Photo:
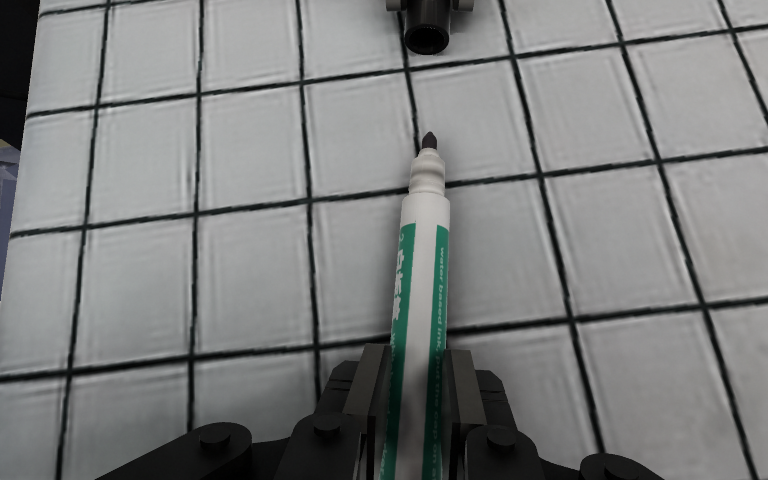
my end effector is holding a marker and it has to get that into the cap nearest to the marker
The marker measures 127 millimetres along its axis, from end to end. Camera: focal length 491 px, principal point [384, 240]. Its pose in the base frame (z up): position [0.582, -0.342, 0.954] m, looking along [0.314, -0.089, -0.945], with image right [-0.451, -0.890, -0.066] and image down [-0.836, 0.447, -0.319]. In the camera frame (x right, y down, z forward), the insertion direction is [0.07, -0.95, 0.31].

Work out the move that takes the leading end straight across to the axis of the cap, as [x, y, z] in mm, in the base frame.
[1.5, 2.4, 3.2]
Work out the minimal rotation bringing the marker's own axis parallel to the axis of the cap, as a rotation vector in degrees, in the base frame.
[-2, -3, 0]
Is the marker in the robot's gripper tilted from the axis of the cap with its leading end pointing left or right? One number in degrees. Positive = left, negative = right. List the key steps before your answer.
Leading end at [430, 132]
50 mm back along its center line: [421, 276]
If it were straight, that would be at [422, 279]
The difference has a component of 0.9 px left
At about 3.39 px/mm, that's 0.9 / 3.39 = 0.3 mm
Its back end leans asin(0.3 / 50) = 0° that way
Answer: 0
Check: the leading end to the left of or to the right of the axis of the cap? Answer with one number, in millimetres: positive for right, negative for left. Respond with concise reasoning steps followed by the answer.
Leading end at [430, 132], cap at [426, 40]
Gap along the axis ≈ 34.2 mm
Pushed straight in, it lands at [434, 47]
Its miss has a component of 8.3 px right
Scale that way ≈ 2.87 px/mm
Offset = 8.3 / 2.87 = 2.9 mm
Answer: 2.9
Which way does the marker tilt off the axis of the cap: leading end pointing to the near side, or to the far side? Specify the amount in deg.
3 deg to the far side
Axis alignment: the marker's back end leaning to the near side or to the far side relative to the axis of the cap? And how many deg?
3 deg to the near side
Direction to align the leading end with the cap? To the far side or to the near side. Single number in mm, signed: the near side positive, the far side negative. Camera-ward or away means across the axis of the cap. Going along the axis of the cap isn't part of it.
3.1
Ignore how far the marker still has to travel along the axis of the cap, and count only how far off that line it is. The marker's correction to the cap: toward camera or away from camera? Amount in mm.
Toward camera, 3.1 mm.
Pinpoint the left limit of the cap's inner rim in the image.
[409, 40]
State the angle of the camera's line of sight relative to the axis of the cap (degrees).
49
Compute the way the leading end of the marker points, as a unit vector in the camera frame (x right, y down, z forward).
[0.08, -0.93, 0.37]
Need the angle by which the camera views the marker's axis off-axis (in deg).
56
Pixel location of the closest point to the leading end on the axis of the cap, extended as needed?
[421, 126]
